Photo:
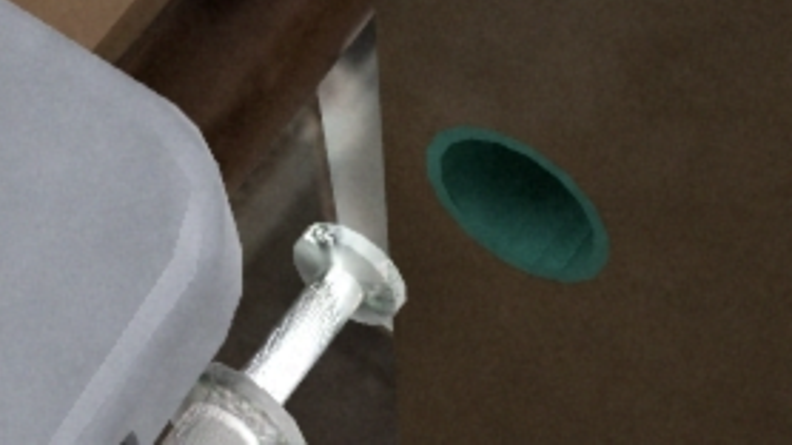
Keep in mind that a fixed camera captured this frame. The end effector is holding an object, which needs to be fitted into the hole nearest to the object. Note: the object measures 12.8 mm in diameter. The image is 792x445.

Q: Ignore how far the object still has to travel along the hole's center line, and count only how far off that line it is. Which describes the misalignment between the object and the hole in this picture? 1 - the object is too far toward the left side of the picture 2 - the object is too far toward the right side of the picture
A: 1
